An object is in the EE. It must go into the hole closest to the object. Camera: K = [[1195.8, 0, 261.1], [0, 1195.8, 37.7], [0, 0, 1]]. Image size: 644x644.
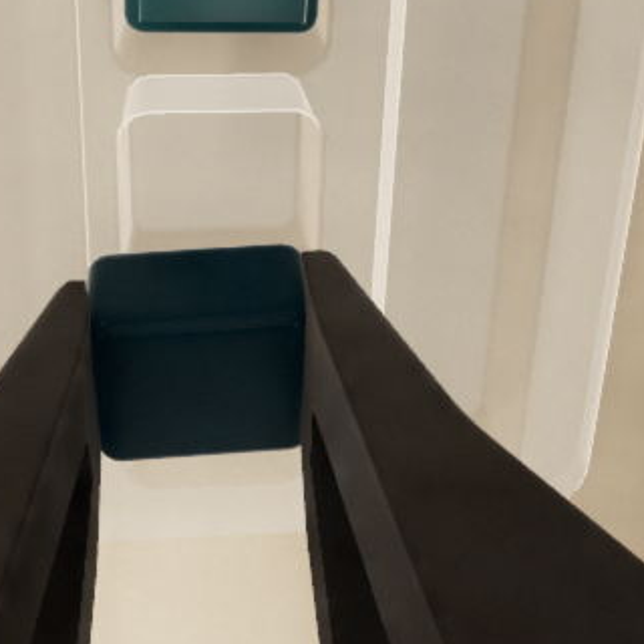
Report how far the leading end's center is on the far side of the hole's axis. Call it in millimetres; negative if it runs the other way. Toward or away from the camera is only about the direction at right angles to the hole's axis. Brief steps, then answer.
Leading end at (199, 313), hole at (220, 208)
Gap along the axis ≈ 15.0 mm
Pushed straight in, it lands at (194, 230)
Its miss has a component of 20.5 px away from the camera
Scale that way ≈ 7.82 px/mm
Offset = 20.5 / 7.82 = 2.6 mm
Answer: 2.6

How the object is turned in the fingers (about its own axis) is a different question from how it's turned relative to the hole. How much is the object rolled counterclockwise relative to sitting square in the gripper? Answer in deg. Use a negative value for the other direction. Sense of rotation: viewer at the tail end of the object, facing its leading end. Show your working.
Across its leading end, its midline runs from (95, 320) to (301, 307)
Square in the fingers, that would run from (95, 318) to (301, 309)
So it's rolled about 1° counterclockwise
Answer: 1

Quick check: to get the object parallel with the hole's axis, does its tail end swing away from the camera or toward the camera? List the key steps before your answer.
If it were straight, the object would be seen about 36° from end-on
It's seen about 48° from end-on
Its tail end leans 48 - 36 = 12° away from the camera, so its leading end points toward the camera
Answer: toward

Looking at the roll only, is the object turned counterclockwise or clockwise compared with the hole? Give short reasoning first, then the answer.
Across its leading end, its midline runs from (95, 320) to (301, 307)
Matched to the hole, that would run from (95, 317) to (301, 310)
So it's rolled about 3° counterclockwise
Answer: counterclockwise

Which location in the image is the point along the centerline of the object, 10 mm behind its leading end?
(202, 396)

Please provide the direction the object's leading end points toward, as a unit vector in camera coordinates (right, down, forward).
[-0.08, -0.57, 0.82]

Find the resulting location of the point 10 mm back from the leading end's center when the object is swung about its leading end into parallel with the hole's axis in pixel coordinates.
(202, 380)
